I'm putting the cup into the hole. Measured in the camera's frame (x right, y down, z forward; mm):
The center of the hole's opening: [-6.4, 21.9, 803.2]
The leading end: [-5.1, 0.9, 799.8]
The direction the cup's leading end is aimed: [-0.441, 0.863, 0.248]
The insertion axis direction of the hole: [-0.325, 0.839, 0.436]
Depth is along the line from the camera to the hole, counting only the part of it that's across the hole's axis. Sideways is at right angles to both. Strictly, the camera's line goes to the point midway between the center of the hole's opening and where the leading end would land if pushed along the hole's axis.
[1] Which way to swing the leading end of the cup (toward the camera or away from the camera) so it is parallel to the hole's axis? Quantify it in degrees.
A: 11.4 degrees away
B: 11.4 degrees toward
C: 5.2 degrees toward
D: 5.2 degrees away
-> A
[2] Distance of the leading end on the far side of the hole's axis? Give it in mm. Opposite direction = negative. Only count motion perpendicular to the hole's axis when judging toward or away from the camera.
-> 5.7
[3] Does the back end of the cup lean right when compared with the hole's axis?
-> yes
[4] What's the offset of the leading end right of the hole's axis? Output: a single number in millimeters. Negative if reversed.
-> -6.3
